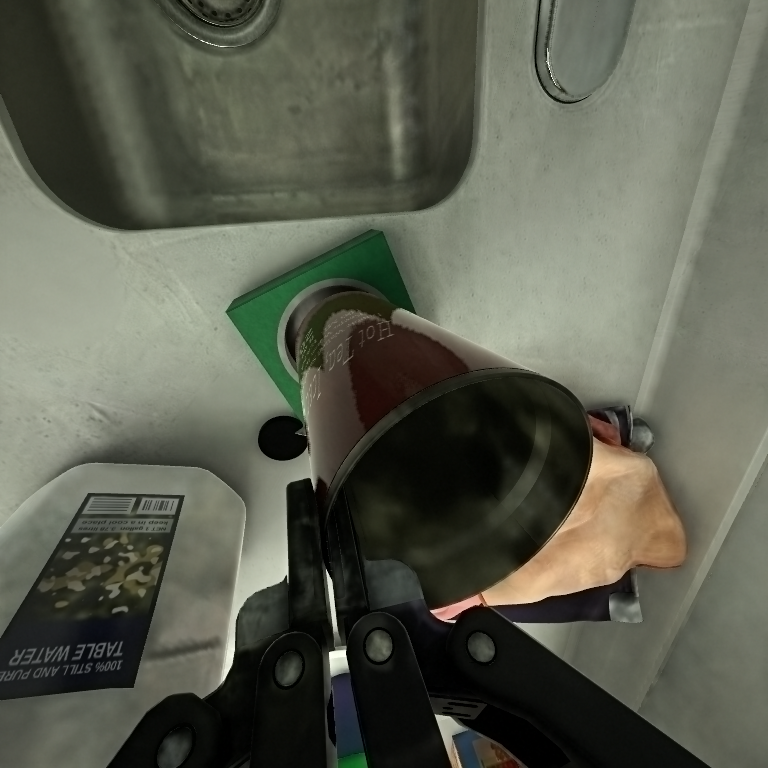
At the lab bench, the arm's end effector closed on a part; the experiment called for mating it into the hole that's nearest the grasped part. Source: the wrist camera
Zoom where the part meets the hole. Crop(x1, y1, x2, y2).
crop(240, 230, 590, 580)
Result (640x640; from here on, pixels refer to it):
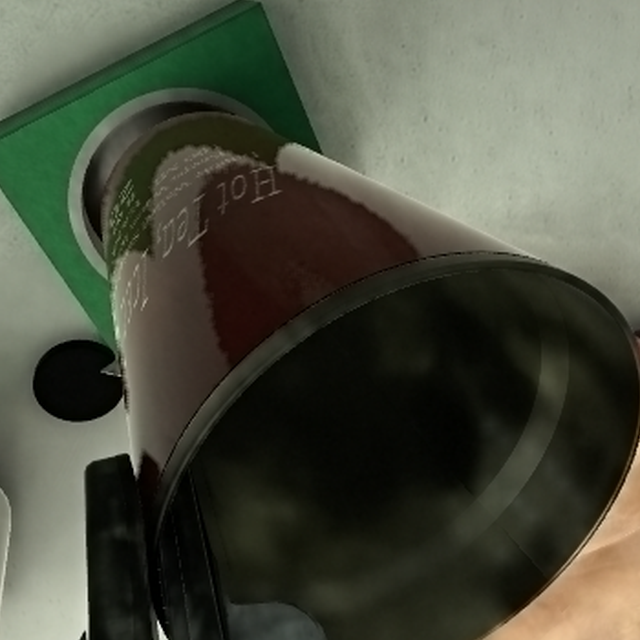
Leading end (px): (203, 213)
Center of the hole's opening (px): (185, 204)
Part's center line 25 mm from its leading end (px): (223, 240)
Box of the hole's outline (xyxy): [81, 101, 282, 294]
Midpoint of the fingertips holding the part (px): (142, 483)
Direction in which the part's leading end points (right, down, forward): [-0.32, -0.42, 0.85]
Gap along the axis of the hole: 15 mm
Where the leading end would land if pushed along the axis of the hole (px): (197, 199)
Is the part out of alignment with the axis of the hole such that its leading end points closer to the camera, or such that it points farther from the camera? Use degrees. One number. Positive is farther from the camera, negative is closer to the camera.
-3.0
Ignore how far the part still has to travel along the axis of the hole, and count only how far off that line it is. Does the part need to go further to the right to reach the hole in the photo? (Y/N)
N
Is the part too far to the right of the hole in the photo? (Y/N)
Y
